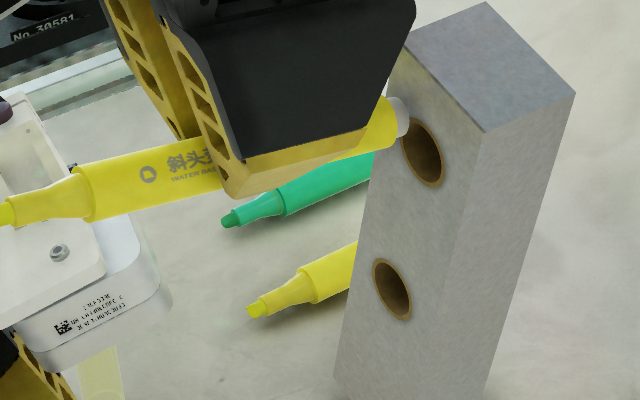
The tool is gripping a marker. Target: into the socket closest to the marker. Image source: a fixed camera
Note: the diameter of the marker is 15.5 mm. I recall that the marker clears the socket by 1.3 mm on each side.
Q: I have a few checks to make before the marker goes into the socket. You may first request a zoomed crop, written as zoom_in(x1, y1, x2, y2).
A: zoom_in(290, 0, 530, 240)
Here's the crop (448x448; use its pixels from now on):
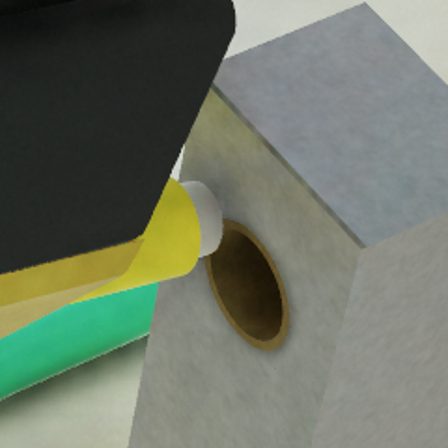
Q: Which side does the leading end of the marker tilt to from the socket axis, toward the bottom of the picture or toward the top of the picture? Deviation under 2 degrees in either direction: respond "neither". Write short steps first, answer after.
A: Leading end at (202, 217)
10 mm back along its center line: (147, 230)
If it were straight, that would be at (148, 240)
The difference has a component of 9.1 px toward the top of the picture
At about 6.7 px/mm, that's 9.1 / 6.7 = 1.4 mm
Its back end leans asin(1.4 / 10) = 8° that way, so its leading end points toward the bottom of the picture
Answer: Down
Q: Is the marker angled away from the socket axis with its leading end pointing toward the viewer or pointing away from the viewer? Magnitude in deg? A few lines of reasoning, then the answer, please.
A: If it were straight, the marker would be seen about 61° from end-on
It's seen about 58° from end-on
Its back end leans 61 - 58 = 3° toward the viewer, so its leading end points away from the viewer
Answer: Away, 3 degrees
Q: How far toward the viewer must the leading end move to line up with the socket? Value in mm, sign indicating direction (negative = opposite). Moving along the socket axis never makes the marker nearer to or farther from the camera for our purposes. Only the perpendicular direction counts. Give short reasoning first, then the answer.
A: Leading end at (202, 217), socket at (246, 285)
Gap along the axis ≈ 2.1 mm
Pushed straight in, it lands at (214, 212)
Its miss has a component of 0.1 px away from the viewer
Scale that way ≈ 3.23 px/mm
Offset = 0.1 / 3.23 = 0.0 mm
Answer: 0.0
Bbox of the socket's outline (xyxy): [210, 229, 282, 340]
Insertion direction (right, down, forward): [0.83, -0.37, 0.43]
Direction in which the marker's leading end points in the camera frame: [0.84, -0.23, 0.49]
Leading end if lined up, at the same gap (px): (234, 290)
